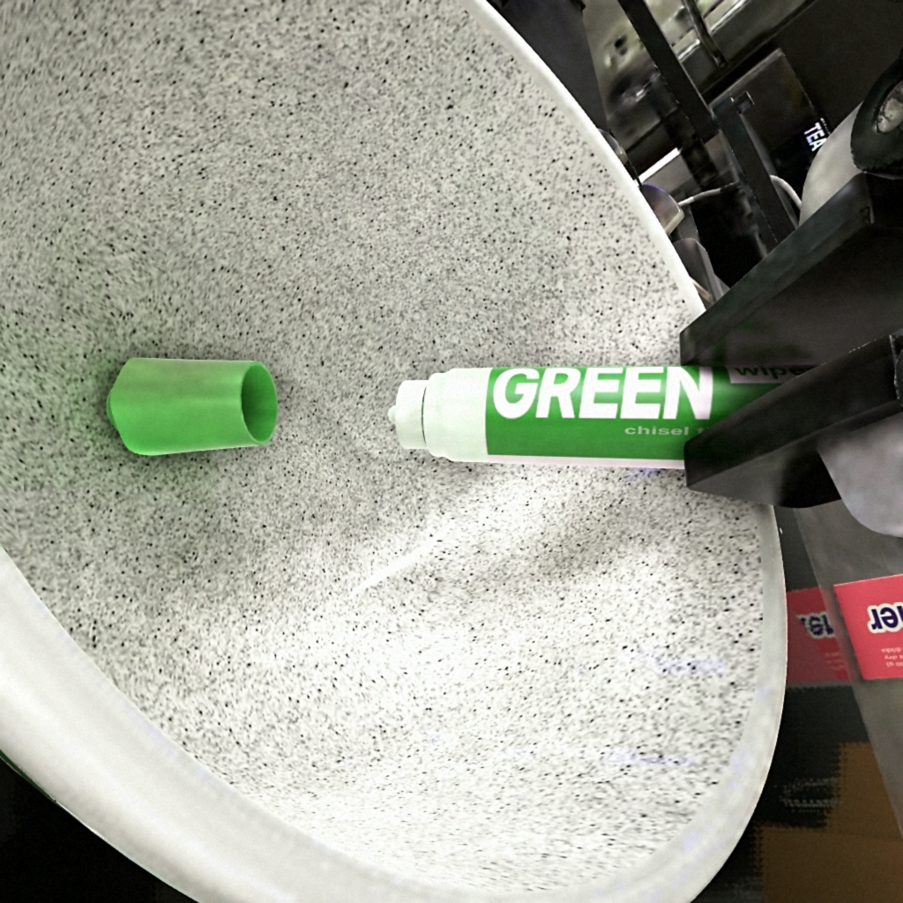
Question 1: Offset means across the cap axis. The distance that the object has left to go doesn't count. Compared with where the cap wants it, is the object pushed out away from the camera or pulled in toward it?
Pushed out
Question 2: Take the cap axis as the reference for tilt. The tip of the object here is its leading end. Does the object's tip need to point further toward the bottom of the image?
Yes
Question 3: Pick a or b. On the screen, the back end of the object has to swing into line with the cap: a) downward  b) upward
b
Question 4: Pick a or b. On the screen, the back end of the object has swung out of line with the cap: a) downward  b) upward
a
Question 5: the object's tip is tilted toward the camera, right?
no
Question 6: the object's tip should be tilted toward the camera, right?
yes
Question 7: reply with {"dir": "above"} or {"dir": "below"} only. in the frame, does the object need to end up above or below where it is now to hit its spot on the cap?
{"dir": "above"}
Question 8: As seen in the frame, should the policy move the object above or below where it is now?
Above
